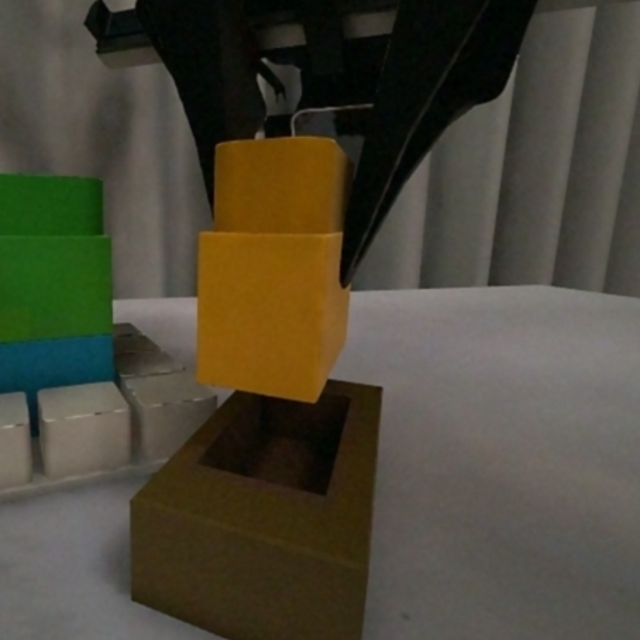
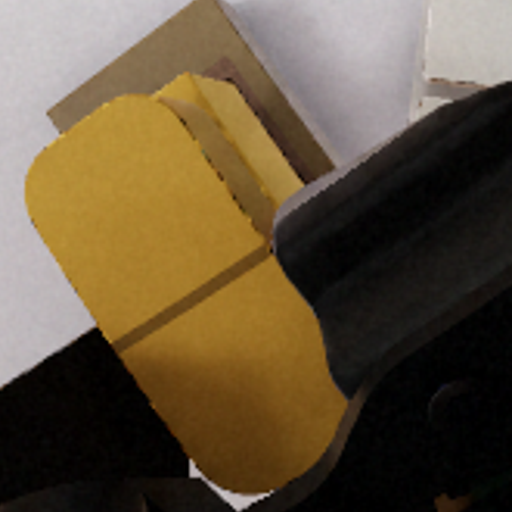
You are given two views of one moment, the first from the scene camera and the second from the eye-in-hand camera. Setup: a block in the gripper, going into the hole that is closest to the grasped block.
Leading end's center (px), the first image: (282, 358)
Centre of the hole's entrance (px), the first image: (286, 425)
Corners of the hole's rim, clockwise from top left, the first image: (262, 383), (351, 397), (326, 496), (195, 463)
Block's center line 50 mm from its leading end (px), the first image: (292, 183)
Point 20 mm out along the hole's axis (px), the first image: (290, 360)
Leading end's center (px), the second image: (259, 249)
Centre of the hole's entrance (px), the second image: (255, 233)
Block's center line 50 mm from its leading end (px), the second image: (200, 293)
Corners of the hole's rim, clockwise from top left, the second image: (120, 156), (230, 75), (398, 307), (281, 385)
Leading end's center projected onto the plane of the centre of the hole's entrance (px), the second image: (274, 237)
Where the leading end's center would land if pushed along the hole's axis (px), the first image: (279, 419)

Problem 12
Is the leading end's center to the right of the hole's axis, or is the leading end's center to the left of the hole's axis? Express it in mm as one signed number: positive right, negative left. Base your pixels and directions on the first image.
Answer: -2.1

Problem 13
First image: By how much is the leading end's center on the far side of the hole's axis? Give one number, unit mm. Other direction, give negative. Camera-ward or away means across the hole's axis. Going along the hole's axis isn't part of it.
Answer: 3.6

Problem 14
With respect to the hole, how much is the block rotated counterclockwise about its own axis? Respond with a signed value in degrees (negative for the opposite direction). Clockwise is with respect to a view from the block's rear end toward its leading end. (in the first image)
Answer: -0.7
